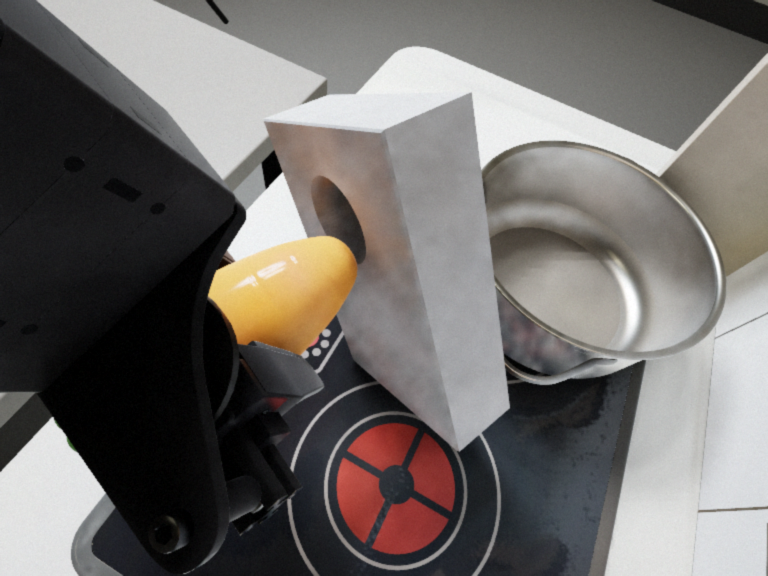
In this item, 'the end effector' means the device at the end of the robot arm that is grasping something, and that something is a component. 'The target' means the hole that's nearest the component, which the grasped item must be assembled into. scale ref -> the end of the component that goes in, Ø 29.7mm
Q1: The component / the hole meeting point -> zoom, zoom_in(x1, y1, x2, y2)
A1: zoom_in(140, 90, 470, 420)
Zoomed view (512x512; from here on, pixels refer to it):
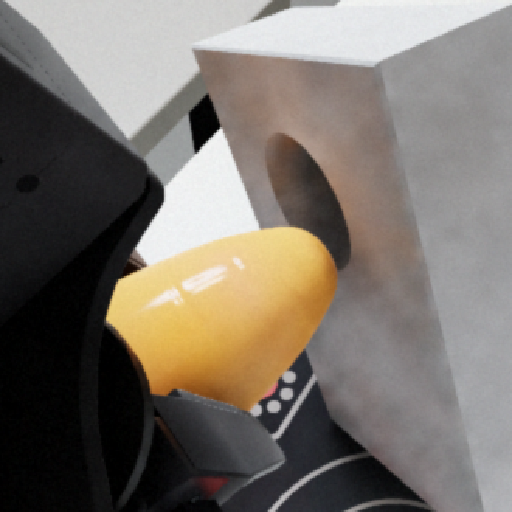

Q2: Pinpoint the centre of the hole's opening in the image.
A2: [306, 204]

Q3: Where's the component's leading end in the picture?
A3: [326, 249]

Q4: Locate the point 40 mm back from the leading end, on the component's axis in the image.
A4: [156, 369]

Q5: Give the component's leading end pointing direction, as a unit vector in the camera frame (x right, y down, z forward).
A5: [0.79, -0.58, 0.20]

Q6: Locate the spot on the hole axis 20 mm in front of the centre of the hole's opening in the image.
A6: [221, 247]

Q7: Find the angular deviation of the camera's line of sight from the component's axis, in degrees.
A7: 79°

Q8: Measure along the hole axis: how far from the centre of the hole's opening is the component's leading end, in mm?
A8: 3.0 mm

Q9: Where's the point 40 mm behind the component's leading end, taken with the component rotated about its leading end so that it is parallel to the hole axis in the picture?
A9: [141, 350]

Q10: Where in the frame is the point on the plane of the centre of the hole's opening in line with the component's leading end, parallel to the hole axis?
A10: [338, 243]

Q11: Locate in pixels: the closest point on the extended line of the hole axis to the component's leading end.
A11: [294, 210]

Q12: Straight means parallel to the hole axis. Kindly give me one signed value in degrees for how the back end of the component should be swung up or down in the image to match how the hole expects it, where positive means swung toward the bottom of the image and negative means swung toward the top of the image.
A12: -7°

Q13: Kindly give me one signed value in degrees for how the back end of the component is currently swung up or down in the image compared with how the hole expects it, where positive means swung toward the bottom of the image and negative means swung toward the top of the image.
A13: +7°

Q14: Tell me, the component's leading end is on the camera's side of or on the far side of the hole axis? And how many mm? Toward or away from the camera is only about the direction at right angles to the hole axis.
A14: Camera's side, 5.5 mm

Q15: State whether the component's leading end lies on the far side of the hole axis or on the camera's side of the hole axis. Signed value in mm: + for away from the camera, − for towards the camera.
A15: -5.5

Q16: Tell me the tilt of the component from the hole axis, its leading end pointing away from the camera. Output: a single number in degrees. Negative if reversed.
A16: -10

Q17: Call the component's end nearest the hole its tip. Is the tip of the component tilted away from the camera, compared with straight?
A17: No

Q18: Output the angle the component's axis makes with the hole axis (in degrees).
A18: 12°
